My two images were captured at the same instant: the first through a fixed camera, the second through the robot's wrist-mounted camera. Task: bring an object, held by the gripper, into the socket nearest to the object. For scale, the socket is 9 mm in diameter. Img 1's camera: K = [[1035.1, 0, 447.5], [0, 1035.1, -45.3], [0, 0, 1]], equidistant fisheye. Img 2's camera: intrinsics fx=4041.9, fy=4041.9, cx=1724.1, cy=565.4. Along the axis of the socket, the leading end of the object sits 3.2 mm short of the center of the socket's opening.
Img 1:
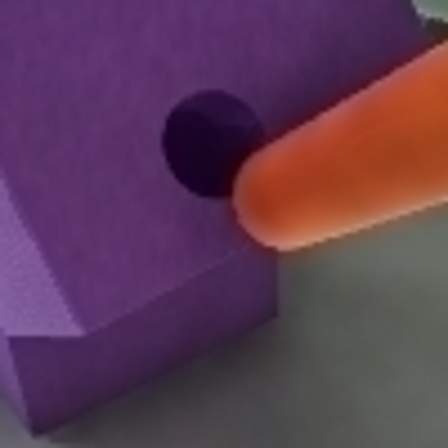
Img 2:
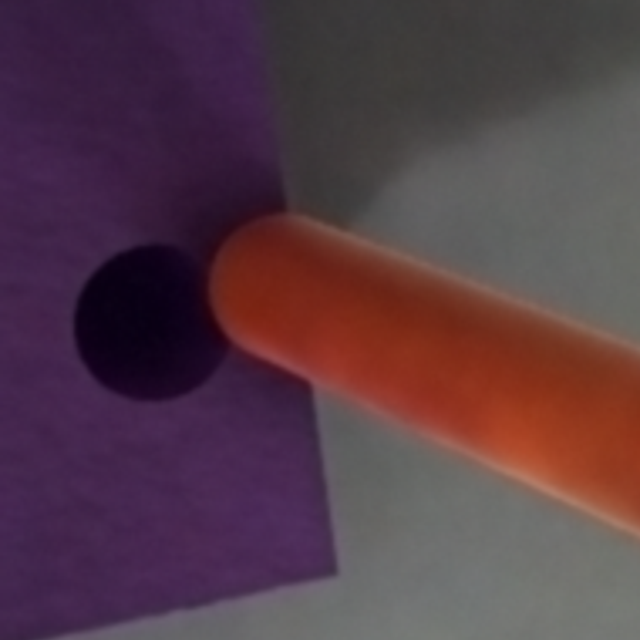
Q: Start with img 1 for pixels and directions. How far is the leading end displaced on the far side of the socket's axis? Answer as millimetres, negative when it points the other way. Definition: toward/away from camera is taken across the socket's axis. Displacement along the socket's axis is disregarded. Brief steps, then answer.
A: Img 1: leading end at x=281, y=198, socket at x=215, y=144
Img 2: leading end at x=279, y=285, socket at x=155, y=323
Let g be the gap along the axis, d the offset away from img 1's camera, and s the offset downward in img 1
s ≈ 6.0 mm
In img 1 it looks 2.4 mm out along the axis: 0.36 g + 0.93 d - 0.09 s = 2.4
In img 2 it looks 5.1 mm out along the axis: 0.37 g - 0.46 d + 0.8 s = 5.1
Solving: g = 3.2 mm, d = 1.9 mm
Answer: +1.9
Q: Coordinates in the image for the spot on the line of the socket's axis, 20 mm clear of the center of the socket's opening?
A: x=315, y=89
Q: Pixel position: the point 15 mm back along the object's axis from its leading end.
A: x=362, y=162
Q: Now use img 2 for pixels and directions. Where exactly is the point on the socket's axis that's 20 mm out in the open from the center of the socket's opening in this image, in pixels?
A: x=294, y=382
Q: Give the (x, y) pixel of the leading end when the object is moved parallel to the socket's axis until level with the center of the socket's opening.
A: x=258, y=276
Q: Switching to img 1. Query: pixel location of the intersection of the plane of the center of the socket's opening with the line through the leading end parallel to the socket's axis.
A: x=266, y=203
